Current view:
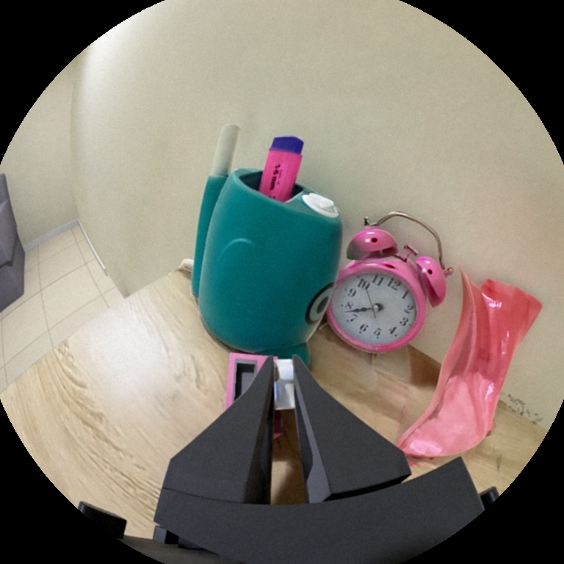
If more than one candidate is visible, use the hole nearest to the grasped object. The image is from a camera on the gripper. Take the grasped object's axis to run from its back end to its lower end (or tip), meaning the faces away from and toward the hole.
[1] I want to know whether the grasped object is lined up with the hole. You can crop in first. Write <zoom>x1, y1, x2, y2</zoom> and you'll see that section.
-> <zoom>170, 300, 340, 470</zoom>
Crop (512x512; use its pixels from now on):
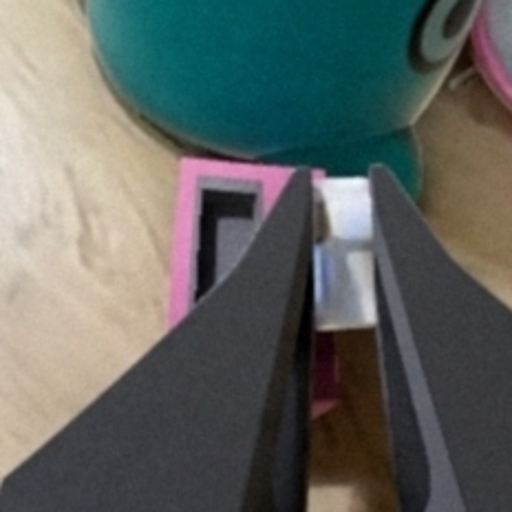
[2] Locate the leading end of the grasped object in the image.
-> (339, 258)
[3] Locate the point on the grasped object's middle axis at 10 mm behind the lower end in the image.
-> (347, 247)
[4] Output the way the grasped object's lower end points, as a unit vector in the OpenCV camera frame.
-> [-0.14, 0.63, 0.76]
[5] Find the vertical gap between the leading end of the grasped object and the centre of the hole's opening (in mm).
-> 9 mm
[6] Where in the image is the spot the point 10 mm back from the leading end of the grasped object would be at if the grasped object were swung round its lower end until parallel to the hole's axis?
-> (352, 237)
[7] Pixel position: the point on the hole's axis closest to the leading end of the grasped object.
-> (231, 234)
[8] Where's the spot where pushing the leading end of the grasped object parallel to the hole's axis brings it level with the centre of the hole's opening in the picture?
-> (328, 275)
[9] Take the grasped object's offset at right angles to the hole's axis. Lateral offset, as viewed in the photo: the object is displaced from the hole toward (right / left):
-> Right
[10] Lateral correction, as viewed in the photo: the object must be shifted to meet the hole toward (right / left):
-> Left
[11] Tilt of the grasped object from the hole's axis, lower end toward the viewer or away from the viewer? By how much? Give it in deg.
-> away, 11.5°
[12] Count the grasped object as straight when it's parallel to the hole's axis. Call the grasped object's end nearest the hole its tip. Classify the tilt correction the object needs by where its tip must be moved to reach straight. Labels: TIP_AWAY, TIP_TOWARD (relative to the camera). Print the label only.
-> TIP_TOWARD
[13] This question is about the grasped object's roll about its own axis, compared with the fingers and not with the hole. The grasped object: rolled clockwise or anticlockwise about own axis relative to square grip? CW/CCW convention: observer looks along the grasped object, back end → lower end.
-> anticlockwise
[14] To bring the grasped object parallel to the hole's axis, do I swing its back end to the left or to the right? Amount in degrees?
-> right, 1.3°
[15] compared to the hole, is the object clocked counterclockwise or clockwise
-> counterclockwise
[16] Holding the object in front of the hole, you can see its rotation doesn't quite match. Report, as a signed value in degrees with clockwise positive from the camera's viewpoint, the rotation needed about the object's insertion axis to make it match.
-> +2.0 degrees
